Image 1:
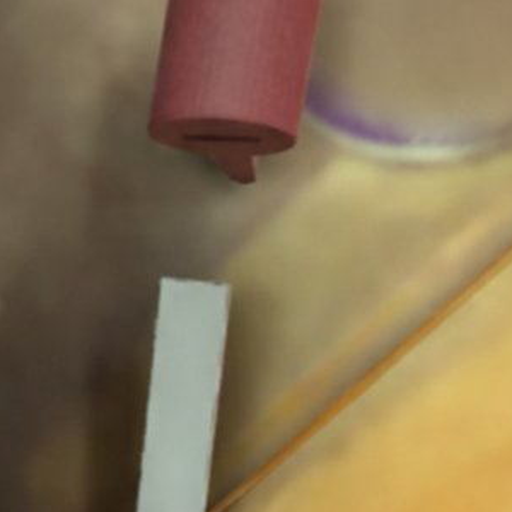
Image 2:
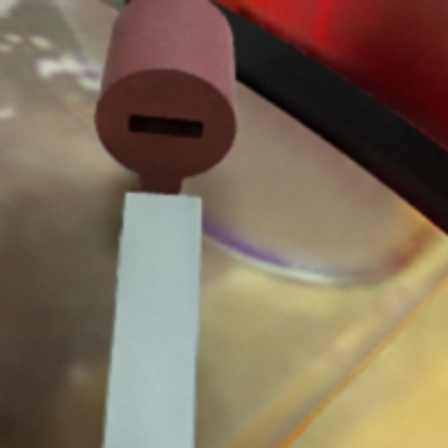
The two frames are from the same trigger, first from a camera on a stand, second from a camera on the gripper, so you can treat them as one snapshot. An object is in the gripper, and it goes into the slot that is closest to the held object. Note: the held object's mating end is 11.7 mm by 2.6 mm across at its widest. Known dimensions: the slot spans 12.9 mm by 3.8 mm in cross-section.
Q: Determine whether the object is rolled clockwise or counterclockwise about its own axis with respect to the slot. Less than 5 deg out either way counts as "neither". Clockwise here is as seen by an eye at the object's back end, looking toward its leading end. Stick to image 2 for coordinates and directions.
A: neither
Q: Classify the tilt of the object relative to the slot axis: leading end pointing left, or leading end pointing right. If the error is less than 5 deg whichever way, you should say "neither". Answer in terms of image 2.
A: neither
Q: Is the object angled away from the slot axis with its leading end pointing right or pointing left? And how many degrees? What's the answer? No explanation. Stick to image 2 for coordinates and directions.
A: 1.3 deg left
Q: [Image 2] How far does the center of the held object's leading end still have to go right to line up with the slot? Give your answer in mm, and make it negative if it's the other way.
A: -0.4
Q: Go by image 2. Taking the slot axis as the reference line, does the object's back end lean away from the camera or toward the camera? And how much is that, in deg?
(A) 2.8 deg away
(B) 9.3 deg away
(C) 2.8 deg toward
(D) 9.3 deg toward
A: B
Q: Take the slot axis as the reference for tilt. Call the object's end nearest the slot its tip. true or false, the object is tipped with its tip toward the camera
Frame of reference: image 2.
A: true
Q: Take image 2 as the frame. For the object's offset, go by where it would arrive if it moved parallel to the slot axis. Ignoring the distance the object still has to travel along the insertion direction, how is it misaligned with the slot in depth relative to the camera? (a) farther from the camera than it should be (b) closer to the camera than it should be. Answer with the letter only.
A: b
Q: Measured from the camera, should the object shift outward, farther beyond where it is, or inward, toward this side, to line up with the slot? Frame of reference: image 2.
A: Outward
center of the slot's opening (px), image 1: (219, 138)
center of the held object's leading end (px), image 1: (195, 280)
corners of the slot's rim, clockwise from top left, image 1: (179, 134), (258, 136), (260, 142), (183, 140)
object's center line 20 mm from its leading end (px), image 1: (182, 394)
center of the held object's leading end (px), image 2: (162, 198)
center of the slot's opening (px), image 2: (165, 126)
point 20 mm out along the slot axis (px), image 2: (160, 191)
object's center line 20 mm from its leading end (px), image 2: (156, 300)
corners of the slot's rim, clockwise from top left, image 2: (128, 114), (203, 121), (201, 138), (127, 131)
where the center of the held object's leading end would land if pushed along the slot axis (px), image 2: (168, 116)
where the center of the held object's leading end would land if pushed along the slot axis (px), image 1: (220, 135)
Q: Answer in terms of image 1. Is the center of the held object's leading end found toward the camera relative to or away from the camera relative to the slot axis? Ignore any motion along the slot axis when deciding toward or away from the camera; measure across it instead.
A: toward
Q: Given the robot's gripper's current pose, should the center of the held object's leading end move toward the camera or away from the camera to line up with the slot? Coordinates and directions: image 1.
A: away
